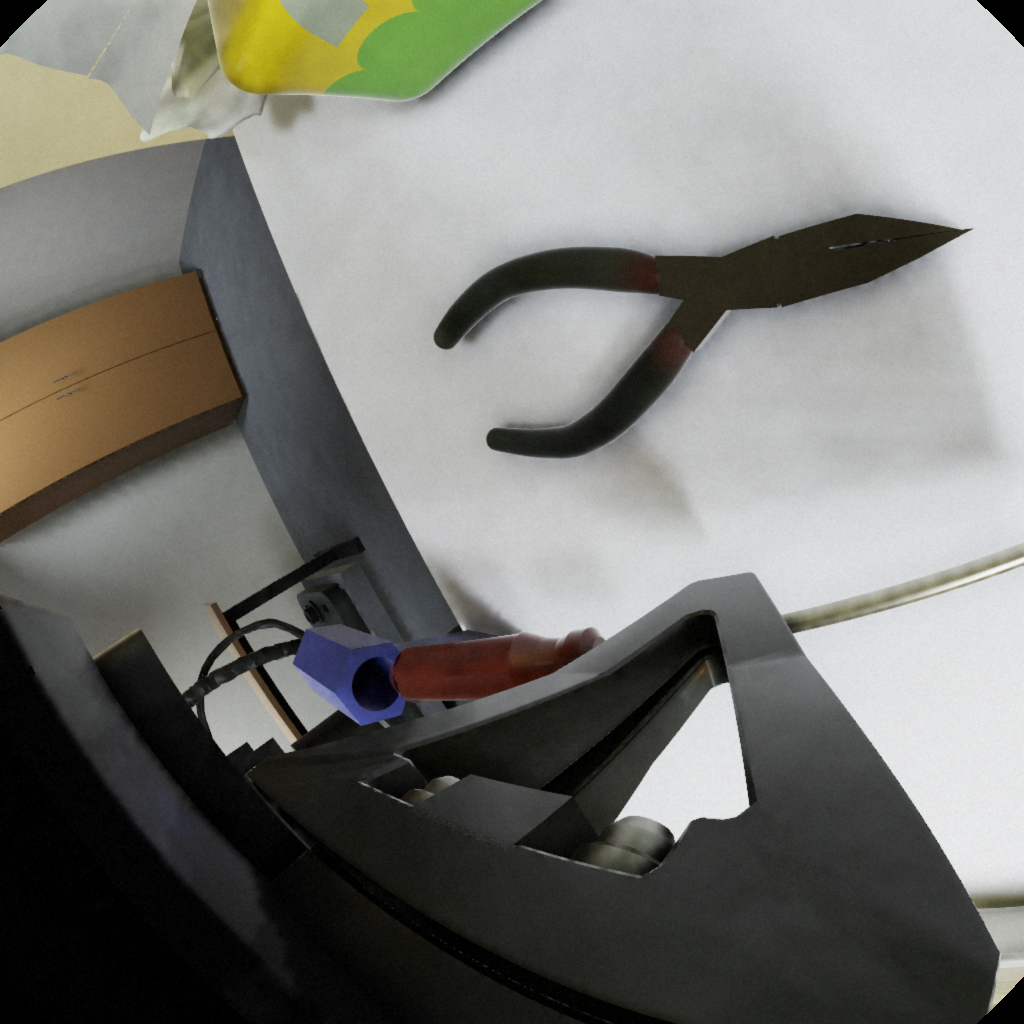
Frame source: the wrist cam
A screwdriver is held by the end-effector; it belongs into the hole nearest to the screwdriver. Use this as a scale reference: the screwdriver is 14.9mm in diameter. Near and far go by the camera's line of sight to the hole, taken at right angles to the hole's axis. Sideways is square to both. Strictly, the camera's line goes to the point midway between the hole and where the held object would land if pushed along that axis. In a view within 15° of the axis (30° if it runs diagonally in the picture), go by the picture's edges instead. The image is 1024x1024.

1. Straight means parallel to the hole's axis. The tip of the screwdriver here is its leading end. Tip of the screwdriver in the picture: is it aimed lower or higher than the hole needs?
lower
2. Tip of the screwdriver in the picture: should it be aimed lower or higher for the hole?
higher
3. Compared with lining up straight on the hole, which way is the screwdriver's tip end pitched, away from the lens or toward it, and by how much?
Toward the lens, 2.3°
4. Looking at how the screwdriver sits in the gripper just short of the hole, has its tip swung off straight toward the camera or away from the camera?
Its tip has swung 2.3° toward the camera.
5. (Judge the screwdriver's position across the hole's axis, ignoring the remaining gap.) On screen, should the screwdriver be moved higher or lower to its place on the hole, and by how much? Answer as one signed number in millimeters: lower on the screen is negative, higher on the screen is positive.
-5 mm
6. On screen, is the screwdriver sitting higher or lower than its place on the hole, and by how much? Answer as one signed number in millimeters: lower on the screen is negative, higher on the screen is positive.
+5 mm
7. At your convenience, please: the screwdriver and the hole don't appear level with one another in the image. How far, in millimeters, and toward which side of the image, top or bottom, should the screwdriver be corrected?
Toward the bottom, 5 mm
